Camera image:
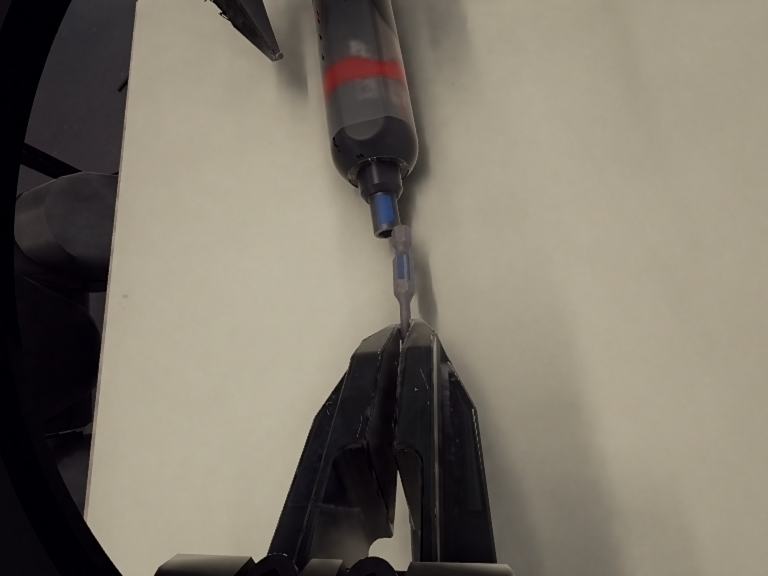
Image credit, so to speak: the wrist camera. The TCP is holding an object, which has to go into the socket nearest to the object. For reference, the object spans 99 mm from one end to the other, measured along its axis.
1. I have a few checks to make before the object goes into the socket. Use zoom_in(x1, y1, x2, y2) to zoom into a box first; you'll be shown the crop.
zoom_in(330, 190, 470, 330)
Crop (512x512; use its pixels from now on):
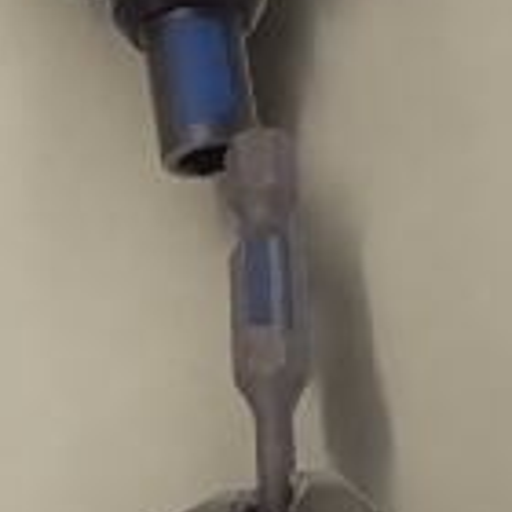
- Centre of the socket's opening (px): (212, 160)
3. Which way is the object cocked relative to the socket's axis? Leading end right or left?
Right
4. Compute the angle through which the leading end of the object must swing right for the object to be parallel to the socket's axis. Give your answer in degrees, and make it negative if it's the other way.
-6
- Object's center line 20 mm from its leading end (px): (269, 326)
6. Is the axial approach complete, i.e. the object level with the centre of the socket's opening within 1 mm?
Yes
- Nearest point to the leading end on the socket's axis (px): (213, 167)
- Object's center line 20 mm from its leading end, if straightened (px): (293, 338)
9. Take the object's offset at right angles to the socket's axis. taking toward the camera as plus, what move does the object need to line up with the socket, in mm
-5 mm
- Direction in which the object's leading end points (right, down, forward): [-0.02, -0.91, 0.41]
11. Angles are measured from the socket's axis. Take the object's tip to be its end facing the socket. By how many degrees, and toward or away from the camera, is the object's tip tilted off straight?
12 degrees, away from the camera.
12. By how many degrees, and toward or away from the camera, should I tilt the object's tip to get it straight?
12 degrees, toward the camera.
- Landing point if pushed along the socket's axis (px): (258, 133)
